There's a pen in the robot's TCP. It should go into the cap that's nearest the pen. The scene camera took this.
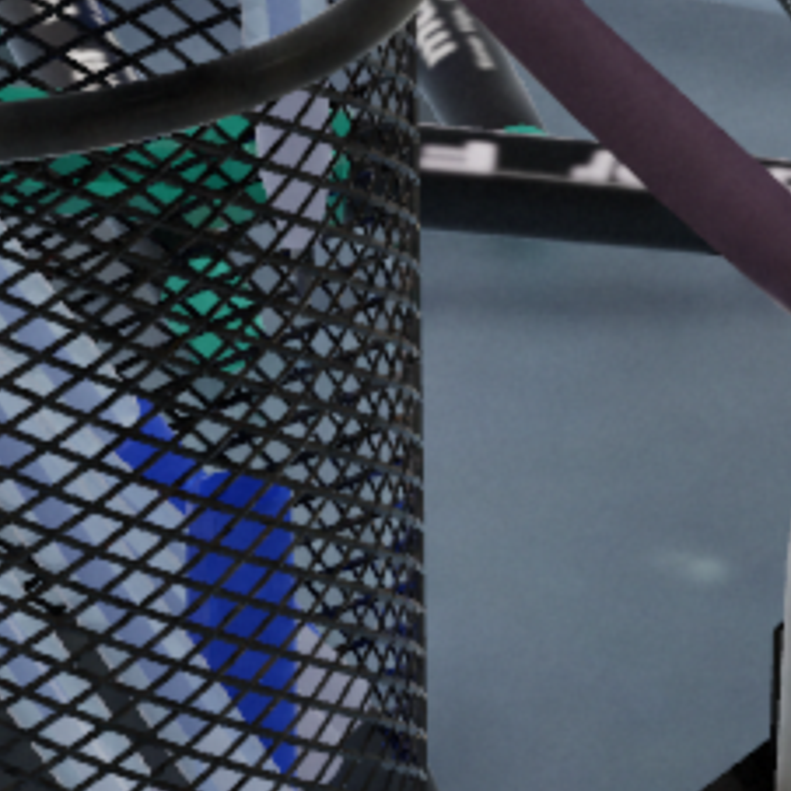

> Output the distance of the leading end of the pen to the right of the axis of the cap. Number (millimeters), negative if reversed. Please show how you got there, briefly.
Leading end at [305, 304], cap at [238, 489]
Gap along the axis ≈ 16.3 mm
Pushed straight in, it lands at [310, 468]
Its miss has a component of 72.5 px to the right
Scale that way ≈ 11.05 px/mm
Offset = 72.5 / 11.05 = 6.6 mm
=> 6.6

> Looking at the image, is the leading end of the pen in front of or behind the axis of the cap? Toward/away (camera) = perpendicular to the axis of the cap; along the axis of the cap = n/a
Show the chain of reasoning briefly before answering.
Leading end at [305, 304], cap at [238, 489]
Gap along the axis ≈ 16.3 mm
Pushed straight in, it lands at [310, 468]
Its miss has a component of 18.6 px away from the viewer
Scale that way ≈ 4.78 px/mm
Offset = 18.6 / 4.78 = 3.9 mm
=> behind

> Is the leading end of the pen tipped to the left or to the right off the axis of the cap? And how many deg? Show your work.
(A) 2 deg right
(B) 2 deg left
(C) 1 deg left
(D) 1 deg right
Leading end at [305, 304]
20 mm back along its center line: [290, 96]
If it were straight, that would be at [300, 99]
The difference has a component of 9.4 px to the left
At about 11.27 px/mm, that's 9.4 / 11.27 = 0.8 mm
Its rear end leans asin(0.8 / 20) = 2° that way, so its leading end points to the right
=> A

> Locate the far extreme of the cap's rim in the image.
[238, 471]

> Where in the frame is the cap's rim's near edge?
[239, 508]

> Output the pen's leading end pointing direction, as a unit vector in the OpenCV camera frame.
[0.09, 0.90, 0.43]

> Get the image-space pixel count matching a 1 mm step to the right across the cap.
11.1

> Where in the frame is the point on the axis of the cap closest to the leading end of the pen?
[233, 325]
